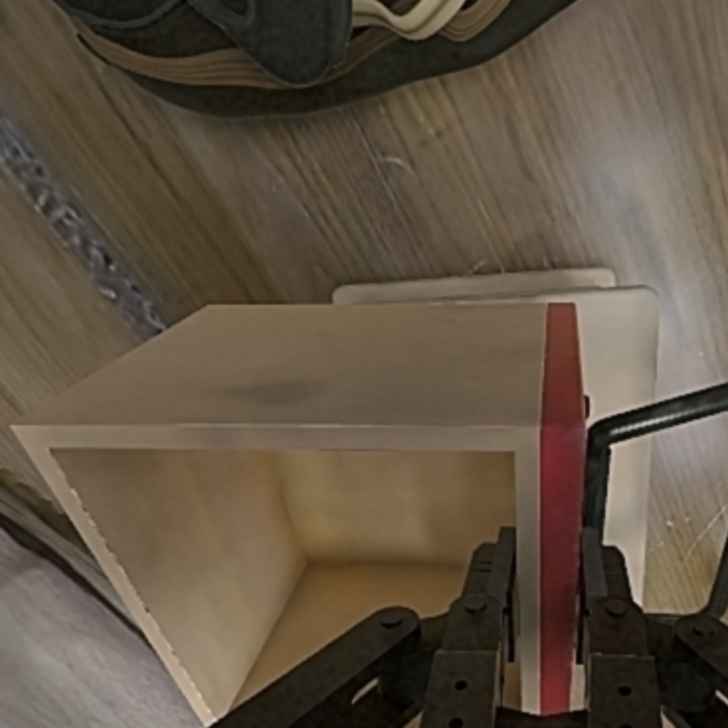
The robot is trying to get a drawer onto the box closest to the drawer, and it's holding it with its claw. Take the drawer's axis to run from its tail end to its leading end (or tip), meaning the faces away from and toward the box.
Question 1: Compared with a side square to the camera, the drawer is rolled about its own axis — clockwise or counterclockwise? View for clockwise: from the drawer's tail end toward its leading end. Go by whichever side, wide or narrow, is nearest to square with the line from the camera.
Counterclockwise
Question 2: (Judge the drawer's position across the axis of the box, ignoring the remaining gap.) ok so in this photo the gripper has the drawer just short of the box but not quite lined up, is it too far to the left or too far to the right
too far to the left
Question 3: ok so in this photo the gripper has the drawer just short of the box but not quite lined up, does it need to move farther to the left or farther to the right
farther to the right
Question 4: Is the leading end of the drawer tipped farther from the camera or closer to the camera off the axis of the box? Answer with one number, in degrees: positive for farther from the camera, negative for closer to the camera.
-9
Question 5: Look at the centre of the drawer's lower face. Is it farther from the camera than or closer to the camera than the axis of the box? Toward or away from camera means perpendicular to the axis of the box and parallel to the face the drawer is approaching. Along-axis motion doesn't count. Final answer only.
Closer
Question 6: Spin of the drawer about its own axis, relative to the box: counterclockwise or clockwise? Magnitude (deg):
3° clockwise
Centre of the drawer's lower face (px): (413,460)
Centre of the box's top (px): (479,489)
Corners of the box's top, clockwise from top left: (255,315), (662,285), (642,616), (347,636)
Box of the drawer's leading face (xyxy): [207, 301, 576, 574]
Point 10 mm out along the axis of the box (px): (478,499)
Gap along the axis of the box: 18 mm
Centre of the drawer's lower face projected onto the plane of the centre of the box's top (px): (419,444)
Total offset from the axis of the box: 32 mm
